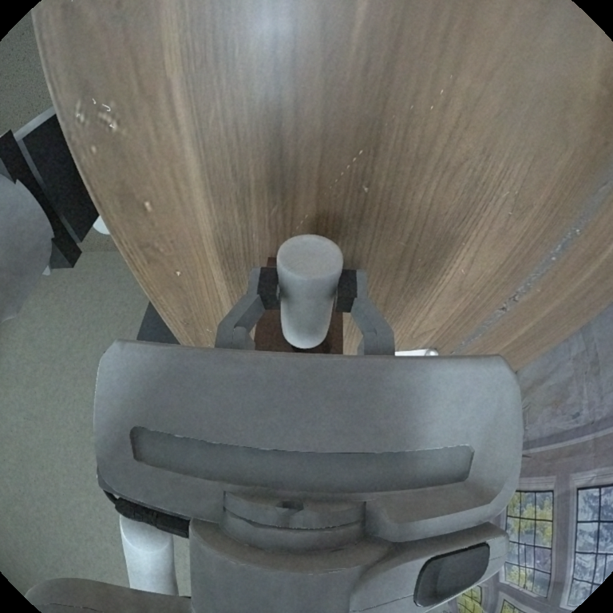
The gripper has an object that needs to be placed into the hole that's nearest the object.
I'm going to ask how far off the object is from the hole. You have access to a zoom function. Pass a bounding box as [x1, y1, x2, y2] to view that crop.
[230, 190, 430, 390]
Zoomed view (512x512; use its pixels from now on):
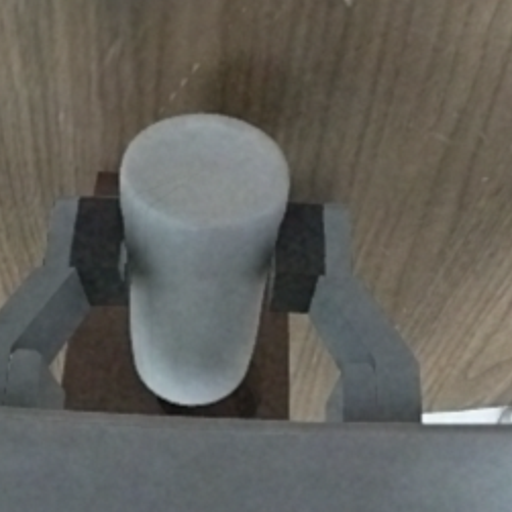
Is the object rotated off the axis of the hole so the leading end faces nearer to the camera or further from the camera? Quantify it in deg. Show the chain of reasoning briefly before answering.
Leading end at (191, 357)
50 mm back along its center line: (198, 255)
If it were straight, that would be at (201, 250)
The difference has a component of 4.9 px nearer to the camera
At about 3.74 px/mm, that's 4.9 / 3.74 = 1.3 mm
Its rear end leans asin(1.3 / 50) = 1° that way, so its leading end points further from the camera
Answer: Further, 1 degree
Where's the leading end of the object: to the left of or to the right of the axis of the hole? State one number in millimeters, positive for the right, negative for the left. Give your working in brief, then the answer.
Leading end at (191, 357), hole at (209, 385)
Gap along the axis ≈ 16.6 mm
Pushed straight in, it lands at (189, 383)
Its miss has a component of 20.2 px to the left
Scale that way ≈ 3.38 px/mm
Offset = 20.2 / 3.38 = 6.0 mm
Answer: -6.0
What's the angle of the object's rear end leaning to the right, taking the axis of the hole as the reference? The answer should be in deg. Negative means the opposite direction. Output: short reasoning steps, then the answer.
Leading end at (191, 357)
50 mm back along its center line: (198, 255)
If it were straight, that would be at (201, 250)
The difference has a component of 1.6 px to the left
At about 4.63 px/mm, that's 1.6 / 4.63 = 0.3 mm
Its rear end leans asin(0.3 / 50) = 0° that way
Answer: 0
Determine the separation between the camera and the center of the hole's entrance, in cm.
21.2 cm
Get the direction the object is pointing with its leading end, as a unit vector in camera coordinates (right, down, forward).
[-0.04, 0.52, 0.86]
